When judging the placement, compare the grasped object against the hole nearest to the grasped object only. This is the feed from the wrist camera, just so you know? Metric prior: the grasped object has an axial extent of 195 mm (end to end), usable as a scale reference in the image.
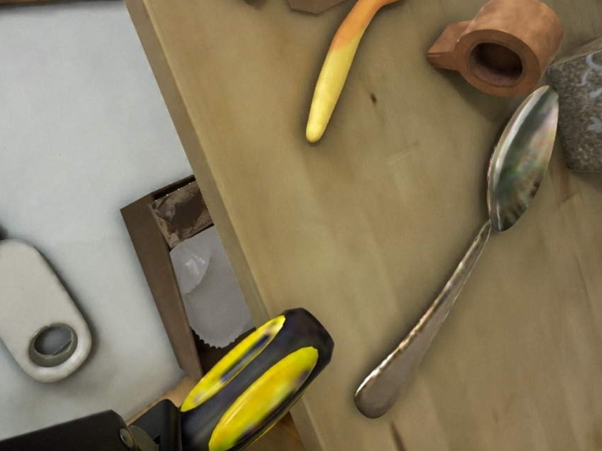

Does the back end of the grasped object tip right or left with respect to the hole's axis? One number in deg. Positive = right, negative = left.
-12
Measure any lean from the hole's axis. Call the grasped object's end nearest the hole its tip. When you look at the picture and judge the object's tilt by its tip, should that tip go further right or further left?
The tip should go further left.
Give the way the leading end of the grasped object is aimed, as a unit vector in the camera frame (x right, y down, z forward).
[0.75, -0.59, 0.29]
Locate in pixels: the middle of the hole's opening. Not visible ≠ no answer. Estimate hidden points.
(494, 64)
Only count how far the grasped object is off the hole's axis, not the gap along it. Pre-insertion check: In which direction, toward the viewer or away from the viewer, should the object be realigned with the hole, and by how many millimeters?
Away from the viewer, 10 mm
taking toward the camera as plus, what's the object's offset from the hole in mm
+10 mm
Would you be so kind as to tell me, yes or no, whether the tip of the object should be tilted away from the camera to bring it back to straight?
No
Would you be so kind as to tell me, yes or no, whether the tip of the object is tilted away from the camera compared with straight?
Yes
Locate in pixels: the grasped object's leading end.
(318, 324)
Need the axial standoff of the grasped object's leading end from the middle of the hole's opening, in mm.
153
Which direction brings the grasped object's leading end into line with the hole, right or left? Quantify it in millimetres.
0 mm
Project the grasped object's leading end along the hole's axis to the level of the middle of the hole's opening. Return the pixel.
(504, 51)
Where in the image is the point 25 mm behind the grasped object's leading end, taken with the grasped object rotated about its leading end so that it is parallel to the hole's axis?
(278, 384)
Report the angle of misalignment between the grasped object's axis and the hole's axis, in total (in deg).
12
